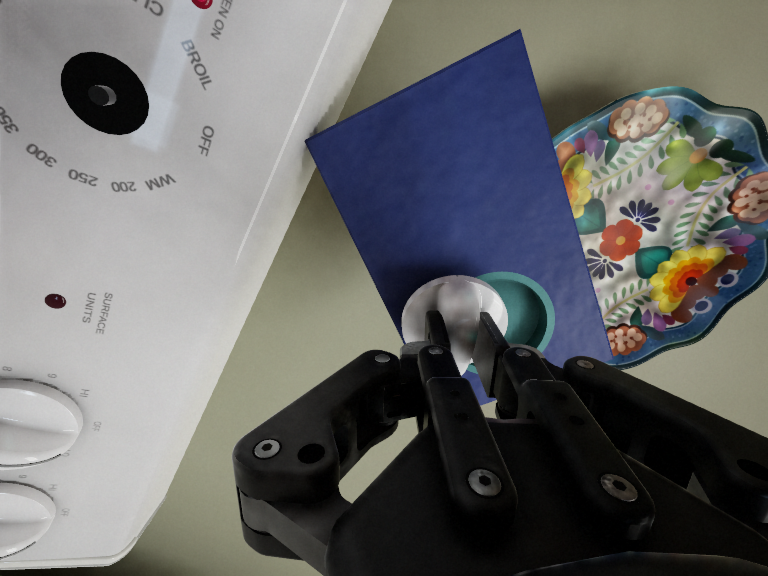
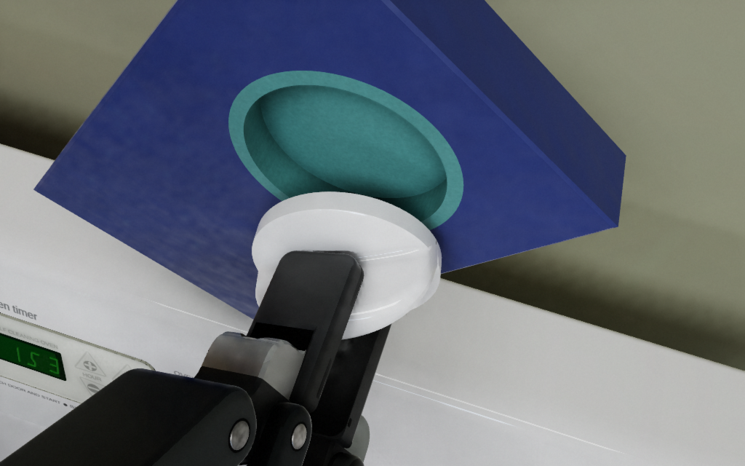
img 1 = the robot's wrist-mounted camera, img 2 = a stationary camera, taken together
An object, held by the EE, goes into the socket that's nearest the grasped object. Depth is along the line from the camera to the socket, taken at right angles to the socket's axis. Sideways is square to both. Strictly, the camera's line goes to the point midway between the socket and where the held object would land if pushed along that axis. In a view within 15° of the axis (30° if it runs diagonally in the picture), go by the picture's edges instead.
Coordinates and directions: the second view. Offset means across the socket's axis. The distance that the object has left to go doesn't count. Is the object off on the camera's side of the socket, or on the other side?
the other side
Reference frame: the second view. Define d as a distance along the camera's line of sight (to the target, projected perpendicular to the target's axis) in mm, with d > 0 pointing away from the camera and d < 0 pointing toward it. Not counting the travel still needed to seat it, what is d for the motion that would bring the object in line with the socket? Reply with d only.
-24.0
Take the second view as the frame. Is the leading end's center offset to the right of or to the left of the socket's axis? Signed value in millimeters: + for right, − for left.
9.5
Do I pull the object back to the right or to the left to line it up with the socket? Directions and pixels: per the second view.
left
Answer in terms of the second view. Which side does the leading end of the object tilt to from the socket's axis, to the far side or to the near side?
Far side
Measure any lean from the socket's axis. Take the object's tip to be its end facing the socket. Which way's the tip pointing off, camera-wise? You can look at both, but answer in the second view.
Away from the camera.
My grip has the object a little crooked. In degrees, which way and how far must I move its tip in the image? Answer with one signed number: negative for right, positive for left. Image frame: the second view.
-8°
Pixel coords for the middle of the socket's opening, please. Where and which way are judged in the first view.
(496,326)
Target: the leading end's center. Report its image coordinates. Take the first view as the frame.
(452,320)
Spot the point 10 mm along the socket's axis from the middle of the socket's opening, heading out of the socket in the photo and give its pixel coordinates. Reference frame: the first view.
(502,335)
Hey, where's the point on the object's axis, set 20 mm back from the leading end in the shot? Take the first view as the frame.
(459,346)
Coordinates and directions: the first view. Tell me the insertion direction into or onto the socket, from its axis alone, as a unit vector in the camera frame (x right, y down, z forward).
[0.02, -0.33, 0.94]
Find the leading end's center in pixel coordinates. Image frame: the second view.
(348,253)
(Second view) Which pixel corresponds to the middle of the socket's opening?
(343,166)
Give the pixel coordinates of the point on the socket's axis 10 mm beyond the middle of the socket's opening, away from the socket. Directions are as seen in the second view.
(329,197)
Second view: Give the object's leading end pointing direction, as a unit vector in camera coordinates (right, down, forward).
[0.13, -0.79, 0.60]
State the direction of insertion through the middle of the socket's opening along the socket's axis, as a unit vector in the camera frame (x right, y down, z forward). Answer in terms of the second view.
[0.29, -0.81, 0.51]
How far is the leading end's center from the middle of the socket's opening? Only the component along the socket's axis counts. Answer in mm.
9.2 mm
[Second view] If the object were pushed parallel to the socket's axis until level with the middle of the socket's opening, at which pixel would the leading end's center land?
(358,226)
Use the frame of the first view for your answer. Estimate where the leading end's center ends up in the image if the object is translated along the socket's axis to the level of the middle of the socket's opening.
(449,312)
